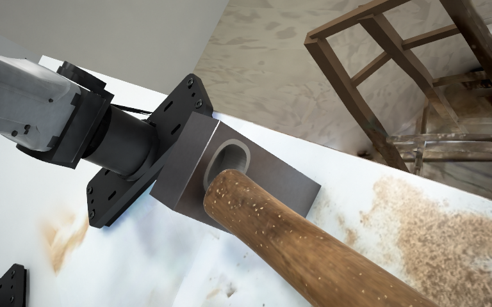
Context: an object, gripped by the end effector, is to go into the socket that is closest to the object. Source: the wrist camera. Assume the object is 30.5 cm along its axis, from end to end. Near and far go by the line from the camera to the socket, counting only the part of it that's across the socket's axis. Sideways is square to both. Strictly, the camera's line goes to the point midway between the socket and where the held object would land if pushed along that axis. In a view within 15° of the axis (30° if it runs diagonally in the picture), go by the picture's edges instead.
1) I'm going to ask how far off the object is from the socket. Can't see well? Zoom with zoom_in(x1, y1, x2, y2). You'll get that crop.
zoom_in(100, 17, 390, 307)
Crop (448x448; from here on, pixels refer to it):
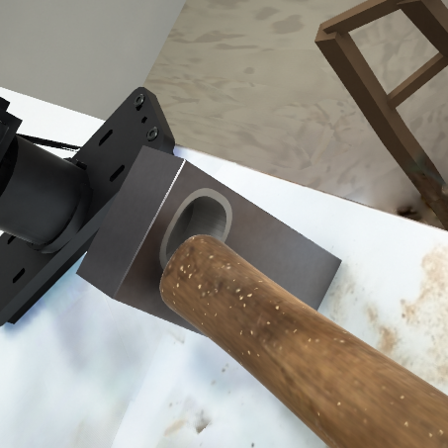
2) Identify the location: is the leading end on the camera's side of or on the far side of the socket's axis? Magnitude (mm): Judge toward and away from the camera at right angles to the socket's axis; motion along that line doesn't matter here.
2.7 mm to the camera's side
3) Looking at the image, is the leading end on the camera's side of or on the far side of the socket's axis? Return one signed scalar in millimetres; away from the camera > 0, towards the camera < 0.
-2.7
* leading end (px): (187, 267)
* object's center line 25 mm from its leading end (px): (219, 293)
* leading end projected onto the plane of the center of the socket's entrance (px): (177, 262)
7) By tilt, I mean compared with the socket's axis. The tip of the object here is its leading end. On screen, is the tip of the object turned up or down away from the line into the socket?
up
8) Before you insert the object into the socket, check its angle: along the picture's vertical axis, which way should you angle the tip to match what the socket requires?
Down
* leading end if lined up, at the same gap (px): (206, 240)
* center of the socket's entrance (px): (197, 235)
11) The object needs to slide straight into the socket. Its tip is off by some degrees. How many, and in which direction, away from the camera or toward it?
5 degrees, away from the camera.
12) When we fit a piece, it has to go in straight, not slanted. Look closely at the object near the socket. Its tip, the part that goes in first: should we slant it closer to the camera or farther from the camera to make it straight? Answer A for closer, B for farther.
A
